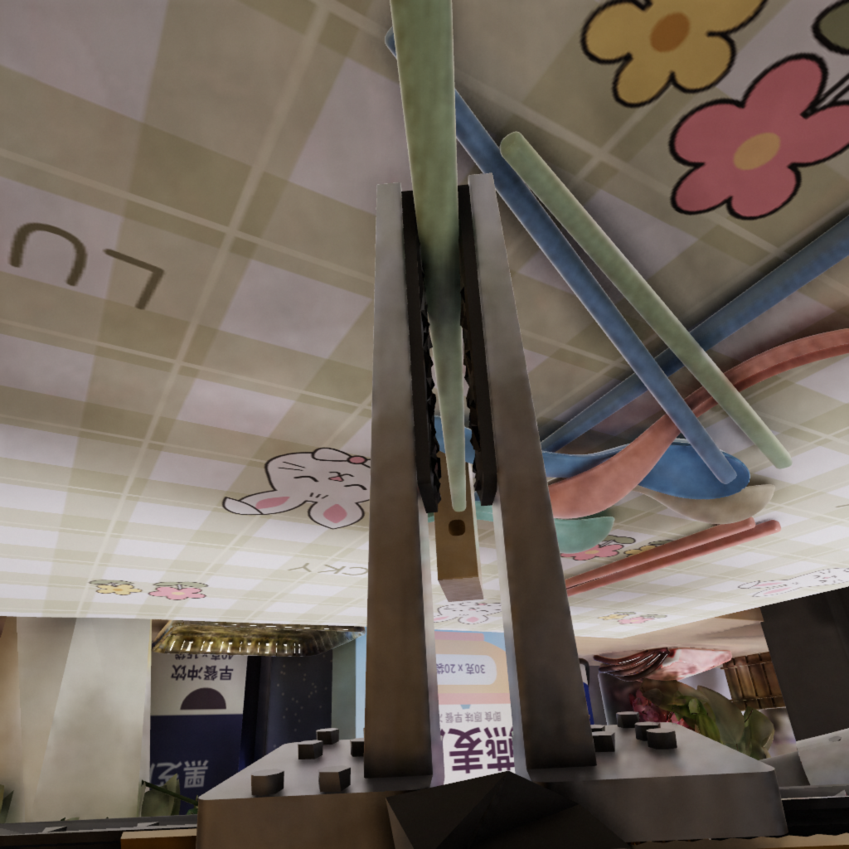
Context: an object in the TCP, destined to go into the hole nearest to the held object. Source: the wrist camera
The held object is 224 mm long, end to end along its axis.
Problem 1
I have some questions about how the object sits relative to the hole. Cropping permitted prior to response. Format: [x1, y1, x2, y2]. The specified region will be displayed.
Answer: [390, 460, 490, 560]
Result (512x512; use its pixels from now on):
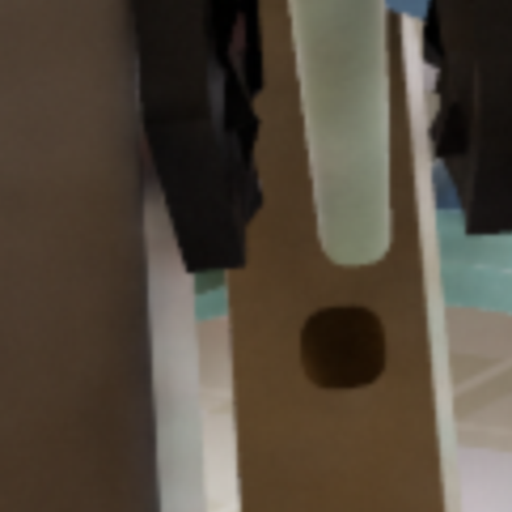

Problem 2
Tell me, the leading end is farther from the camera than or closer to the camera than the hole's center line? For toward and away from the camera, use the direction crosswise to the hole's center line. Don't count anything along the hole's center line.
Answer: farther

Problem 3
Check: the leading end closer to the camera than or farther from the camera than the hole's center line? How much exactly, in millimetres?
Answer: 1 mm farther

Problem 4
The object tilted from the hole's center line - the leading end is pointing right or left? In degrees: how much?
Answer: 3° left

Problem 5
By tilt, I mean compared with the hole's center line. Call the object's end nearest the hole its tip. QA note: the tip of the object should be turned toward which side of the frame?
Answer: Right
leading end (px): [355, 236]
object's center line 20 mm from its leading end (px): [347, 129]
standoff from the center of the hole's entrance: 18 mm
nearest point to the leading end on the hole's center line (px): [320, 266]
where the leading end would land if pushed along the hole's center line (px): [375, 319]
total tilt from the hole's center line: 3°
